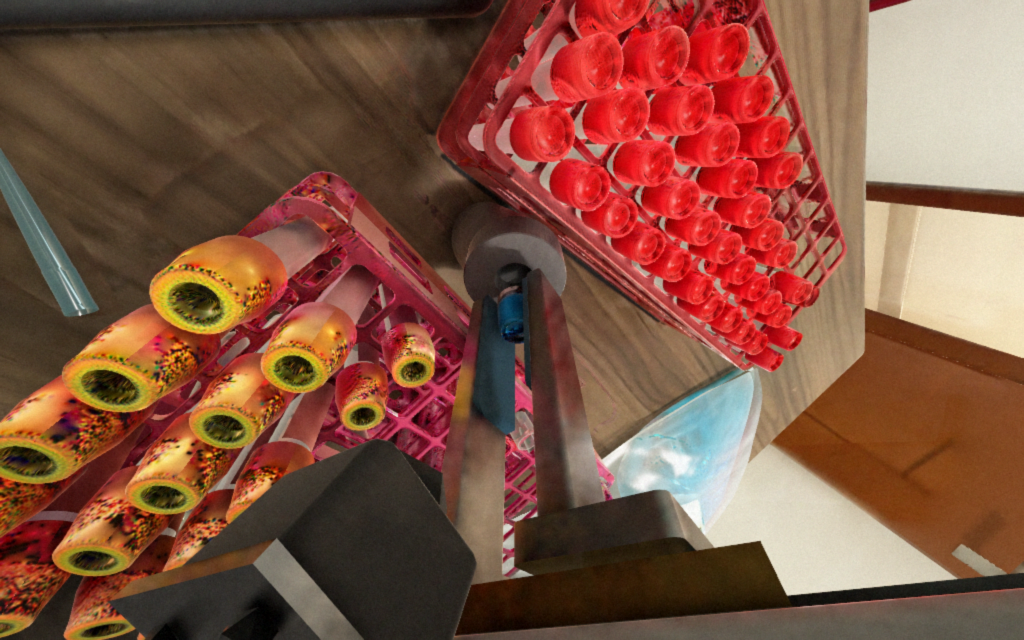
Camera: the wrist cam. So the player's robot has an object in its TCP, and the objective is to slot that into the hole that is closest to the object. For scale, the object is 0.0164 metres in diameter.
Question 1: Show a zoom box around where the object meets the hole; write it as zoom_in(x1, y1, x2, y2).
zoom_in(440, 230, 570, 360)
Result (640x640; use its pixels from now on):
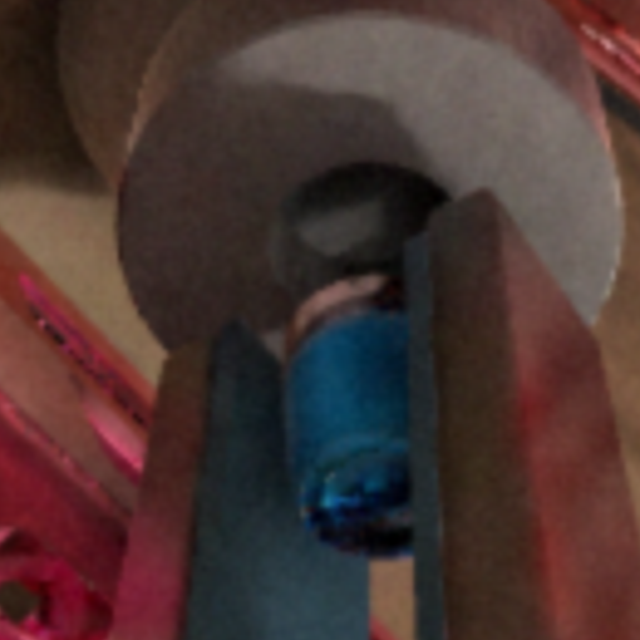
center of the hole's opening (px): (369, 249)
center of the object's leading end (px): (378, 347)
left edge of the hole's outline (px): (268, 250)
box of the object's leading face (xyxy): [282, 271, 473, 416]
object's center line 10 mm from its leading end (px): (383, 427)
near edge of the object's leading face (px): (377, 271)
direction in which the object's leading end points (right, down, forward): [-0.03, -0.69, 0.72]
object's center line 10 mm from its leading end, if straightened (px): (379, 422)
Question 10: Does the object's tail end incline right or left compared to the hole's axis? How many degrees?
right, 2°
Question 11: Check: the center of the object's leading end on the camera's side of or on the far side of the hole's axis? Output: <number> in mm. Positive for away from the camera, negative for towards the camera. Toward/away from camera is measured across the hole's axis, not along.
1.9
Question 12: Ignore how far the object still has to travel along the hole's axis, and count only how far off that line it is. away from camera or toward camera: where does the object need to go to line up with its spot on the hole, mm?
toward camera, 1.9 mm
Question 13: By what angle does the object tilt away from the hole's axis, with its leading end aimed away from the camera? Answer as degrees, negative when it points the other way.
-3
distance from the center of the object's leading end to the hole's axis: 2.0 mm
